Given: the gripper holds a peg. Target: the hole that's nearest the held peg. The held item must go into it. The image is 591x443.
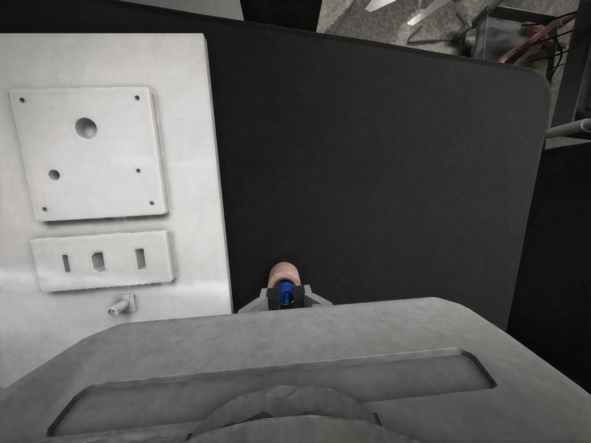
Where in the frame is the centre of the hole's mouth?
[284, 289]

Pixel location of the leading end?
[286, 288]

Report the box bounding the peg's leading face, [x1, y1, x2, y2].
[278, 281, 293, 295]

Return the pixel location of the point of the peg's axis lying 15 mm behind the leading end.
[286, 297]

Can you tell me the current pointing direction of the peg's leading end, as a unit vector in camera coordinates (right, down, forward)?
[-0.06, -0.13, 0.99]

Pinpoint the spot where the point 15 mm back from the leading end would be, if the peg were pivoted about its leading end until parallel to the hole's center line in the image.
[286, 297]

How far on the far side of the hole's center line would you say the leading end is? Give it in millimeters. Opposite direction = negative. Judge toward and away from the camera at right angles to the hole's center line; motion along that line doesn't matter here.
-2.0

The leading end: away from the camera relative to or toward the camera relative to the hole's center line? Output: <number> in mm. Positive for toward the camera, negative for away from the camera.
2.0

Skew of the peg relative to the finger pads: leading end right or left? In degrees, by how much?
0.1° left

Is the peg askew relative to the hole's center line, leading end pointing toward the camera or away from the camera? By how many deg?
1.5° toward
